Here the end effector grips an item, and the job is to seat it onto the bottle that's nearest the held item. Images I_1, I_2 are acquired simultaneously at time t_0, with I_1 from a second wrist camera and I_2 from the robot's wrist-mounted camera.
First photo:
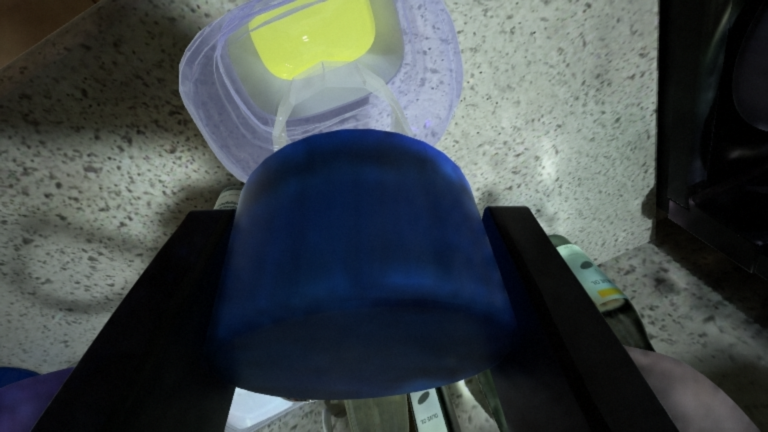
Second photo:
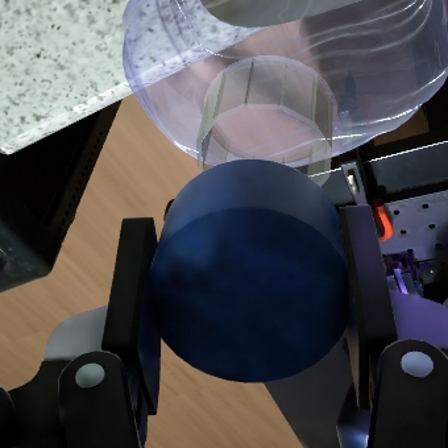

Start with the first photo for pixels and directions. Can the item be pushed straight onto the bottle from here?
Not yet. Swing the item's rear end 7° to the right and 15° nearer to the camera, pivoting on its leading end. Then slide it straight on.
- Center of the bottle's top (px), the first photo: (345, 153)
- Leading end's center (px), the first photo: (358, 217)
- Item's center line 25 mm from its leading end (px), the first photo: (365, 356)
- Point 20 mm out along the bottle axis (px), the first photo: (353, 192)
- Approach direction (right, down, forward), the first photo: [-0.18, -0.57, 0.80]
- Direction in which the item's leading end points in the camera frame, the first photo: [-0.08, -0.78, 0.62]
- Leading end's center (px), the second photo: (252, 239)
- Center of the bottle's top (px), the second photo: (262, 159)
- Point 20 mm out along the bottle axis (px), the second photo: (255, 210)
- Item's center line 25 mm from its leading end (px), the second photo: (248, 298)
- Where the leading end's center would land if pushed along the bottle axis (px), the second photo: (263, 159)
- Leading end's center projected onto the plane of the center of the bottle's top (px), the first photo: (345, 152)
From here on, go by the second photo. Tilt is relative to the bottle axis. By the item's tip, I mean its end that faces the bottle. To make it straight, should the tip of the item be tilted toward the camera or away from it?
The tip should be tilted 17° toward the camera.
